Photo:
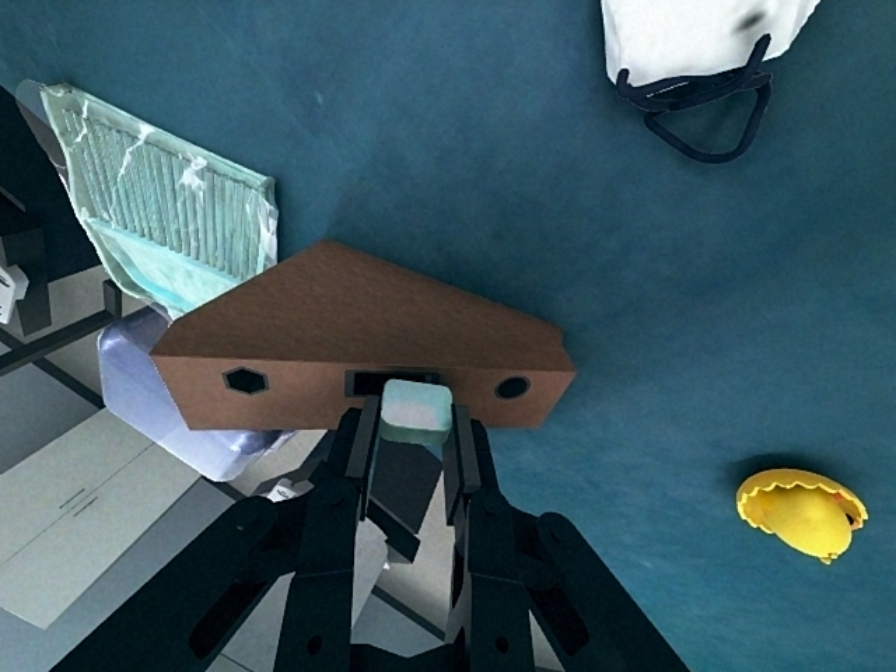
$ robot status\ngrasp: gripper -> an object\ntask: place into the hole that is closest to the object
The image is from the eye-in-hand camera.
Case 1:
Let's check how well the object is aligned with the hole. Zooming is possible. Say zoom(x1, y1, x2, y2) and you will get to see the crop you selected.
zoom(320, 290, 510, 480)
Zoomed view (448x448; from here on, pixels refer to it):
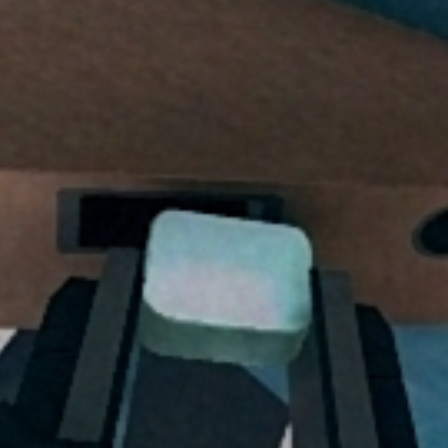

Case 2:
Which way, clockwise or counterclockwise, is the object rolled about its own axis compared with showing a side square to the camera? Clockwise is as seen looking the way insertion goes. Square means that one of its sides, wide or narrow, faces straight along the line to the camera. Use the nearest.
Clockwise

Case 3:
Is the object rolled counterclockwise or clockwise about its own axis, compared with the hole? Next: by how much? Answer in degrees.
Clockwise, 1 deg

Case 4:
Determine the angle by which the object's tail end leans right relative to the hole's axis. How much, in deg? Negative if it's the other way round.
-7

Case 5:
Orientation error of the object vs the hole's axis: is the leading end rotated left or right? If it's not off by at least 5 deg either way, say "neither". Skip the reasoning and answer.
Right

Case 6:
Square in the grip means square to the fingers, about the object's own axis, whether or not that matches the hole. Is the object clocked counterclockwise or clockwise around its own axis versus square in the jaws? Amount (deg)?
Clockwise, 2 deg

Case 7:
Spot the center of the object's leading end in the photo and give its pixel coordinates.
(229, 237)

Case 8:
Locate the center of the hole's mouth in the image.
(171, 224)

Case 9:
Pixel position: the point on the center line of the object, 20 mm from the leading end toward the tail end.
(222, 333)

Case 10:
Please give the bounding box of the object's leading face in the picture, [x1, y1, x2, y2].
[151, 207, 308, 265]

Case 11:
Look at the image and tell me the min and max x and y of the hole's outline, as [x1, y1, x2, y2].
[77, 194, 265, 250]

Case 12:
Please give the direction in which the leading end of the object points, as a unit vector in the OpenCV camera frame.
[-0.03, -0.60, 0.80]

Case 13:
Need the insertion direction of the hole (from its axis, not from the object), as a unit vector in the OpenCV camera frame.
[-0.14, -0.66, 0.73]

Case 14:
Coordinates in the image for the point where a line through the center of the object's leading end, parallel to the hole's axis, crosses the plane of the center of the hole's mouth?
(227, 221)

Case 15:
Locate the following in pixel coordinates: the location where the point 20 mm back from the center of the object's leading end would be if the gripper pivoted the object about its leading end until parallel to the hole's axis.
(238, 339)

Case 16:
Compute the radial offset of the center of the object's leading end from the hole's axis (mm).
9.8 mm
